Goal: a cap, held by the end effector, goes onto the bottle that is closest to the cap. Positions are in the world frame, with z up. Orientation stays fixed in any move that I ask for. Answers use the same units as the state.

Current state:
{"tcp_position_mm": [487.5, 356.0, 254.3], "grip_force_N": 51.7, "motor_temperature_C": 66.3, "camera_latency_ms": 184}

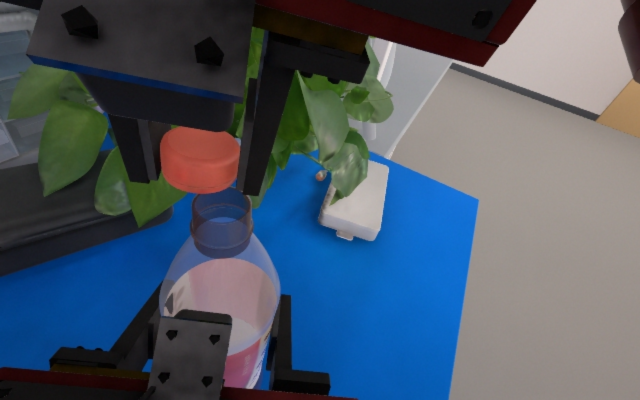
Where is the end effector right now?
[487.5, 356.0, 254.3]

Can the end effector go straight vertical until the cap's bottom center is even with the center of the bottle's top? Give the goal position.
[487.5, 356.0, 243.0]

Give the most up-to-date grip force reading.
51.7 N

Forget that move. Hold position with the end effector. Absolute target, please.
[487.5, 356.0, 254.3]
